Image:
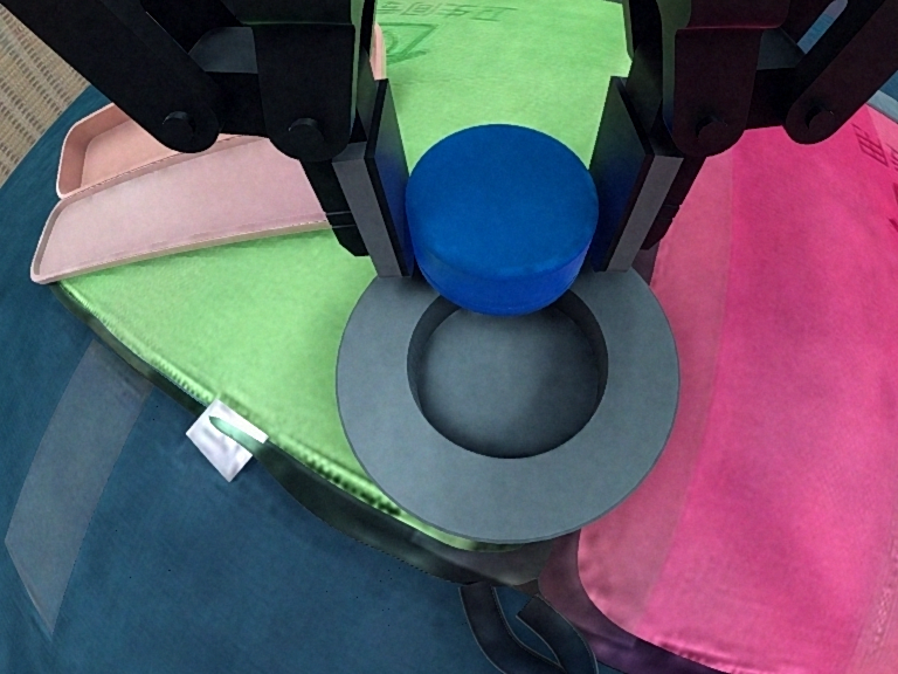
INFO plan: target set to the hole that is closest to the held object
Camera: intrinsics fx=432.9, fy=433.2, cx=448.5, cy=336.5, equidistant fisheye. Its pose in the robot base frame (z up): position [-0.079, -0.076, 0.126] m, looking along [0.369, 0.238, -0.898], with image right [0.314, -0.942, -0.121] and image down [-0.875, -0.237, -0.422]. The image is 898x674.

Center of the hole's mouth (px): (508, 356)
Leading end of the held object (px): (499, 237)
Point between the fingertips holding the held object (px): (502, 224)
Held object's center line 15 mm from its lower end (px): (502, 200)
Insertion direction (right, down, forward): [0.12, 0.42, 0.90]
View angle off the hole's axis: 22°
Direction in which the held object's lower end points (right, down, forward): [0.06, 0.30, 0.95]
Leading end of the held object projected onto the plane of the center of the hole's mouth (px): (499, 246)
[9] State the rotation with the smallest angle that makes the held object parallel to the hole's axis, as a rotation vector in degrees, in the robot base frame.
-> [-6, 6, 0]
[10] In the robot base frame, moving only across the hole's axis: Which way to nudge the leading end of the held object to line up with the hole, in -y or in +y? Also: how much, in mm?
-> -y, 9.3 mm
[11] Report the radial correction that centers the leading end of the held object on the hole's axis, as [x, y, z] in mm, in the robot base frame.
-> [-27.2, -9.3, 0.0]
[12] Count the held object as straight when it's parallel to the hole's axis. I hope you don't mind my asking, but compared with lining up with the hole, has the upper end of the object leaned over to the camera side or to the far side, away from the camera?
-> Camera side
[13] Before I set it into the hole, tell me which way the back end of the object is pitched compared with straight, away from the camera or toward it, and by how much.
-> Toward the camera by 7°
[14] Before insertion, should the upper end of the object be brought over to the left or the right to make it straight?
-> left
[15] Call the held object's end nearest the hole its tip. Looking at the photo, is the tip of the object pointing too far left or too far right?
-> It's pointing too far left.
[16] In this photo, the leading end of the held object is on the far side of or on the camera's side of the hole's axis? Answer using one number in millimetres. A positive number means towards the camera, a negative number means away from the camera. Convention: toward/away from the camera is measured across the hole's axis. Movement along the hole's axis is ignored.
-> -28.6
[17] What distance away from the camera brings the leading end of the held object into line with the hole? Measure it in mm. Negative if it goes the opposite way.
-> -28.6
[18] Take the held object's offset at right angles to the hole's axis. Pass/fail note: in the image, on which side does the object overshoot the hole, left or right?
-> Left
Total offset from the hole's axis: 28.7 mm
